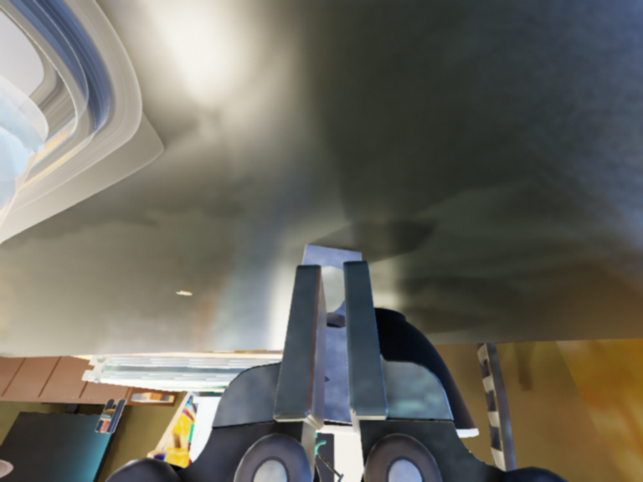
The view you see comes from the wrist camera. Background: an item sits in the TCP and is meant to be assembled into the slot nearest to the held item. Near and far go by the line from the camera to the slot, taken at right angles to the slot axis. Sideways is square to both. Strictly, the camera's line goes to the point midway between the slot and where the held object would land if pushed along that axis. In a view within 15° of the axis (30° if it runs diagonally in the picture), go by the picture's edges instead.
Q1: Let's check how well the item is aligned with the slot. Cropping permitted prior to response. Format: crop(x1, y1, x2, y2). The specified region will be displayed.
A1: crop(280, 240, 380, 340)
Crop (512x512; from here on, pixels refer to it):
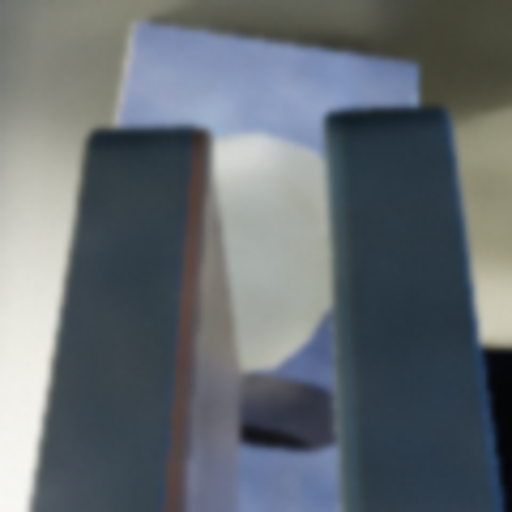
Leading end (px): (237, 368)
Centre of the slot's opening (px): (247, 407)
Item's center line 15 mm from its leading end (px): (252, 209)
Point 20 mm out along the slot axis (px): (289, 303)
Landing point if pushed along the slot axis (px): (225, 404)
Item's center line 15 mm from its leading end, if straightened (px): (268, 281)
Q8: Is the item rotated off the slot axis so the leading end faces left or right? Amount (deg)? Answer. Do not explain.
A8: Right, 9°
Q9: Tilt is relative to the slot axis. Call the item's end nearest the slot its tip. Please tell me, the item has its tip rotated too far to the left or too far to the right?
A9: Too far to the right.
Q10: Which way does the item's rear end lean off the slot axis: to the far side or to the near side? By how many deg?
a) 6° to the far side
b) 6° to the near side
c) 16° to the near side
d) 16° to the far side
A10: d
